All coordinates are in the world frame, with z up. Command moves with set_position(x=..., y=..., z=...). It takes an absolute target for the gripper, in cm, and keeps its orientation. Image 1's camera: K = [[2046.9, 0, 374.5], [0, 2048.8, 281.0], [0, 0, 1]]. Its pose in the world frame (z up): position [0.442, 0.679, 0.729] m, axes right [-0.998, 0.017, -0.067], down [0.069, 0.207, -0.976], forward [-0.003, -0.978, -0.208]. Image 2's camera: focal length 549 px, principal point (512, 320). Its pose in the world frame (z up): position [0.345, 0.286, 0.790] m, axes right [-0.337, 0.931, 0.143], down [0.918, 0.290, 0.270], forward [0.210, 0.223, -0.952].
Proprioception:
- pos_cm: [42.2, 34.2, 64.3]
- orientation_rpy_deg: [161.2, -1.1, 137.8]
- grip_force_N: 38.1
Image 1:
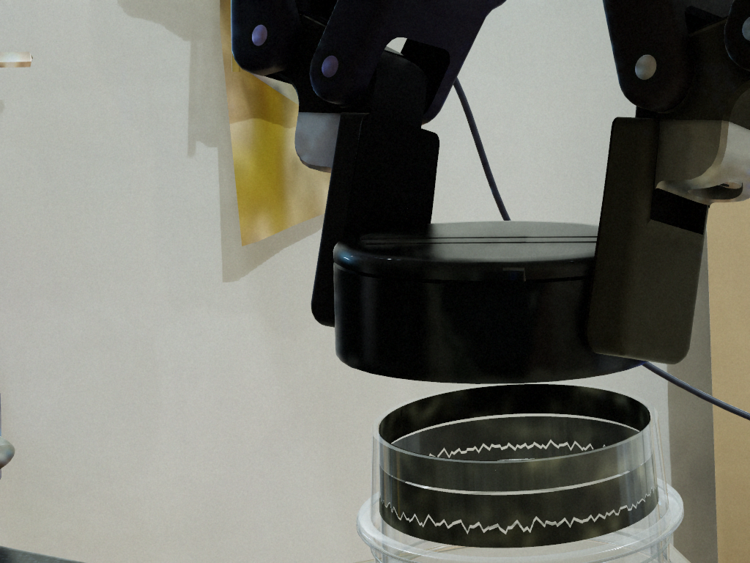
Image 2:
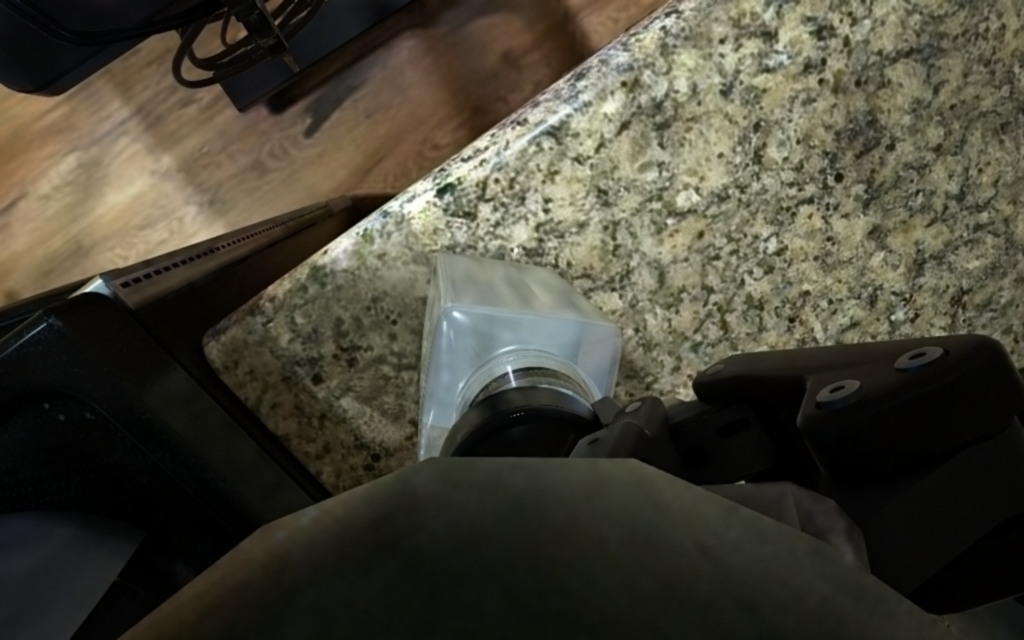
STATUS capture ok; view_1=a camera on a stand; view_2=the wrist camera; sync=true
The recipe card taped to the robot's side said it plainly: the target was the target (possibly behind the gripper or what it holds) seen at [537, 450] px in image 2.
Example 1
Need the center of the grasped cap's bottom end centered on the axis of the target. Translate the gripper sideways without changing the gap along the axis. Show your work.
Now at [42.2, 34.2, 64.3]
Move by [-0.2, 0.5, 0.0]
x: 42.2 - 0.2 = 42.0
y: 34.2 + 0.5 = 34.7
z: 64.3 + 0.0 = 64.3
Final answer: set_position(x=42.0, y=34.7, z=64.3)
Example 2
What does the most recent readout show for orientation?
[161.2, -1.1, 137.8]
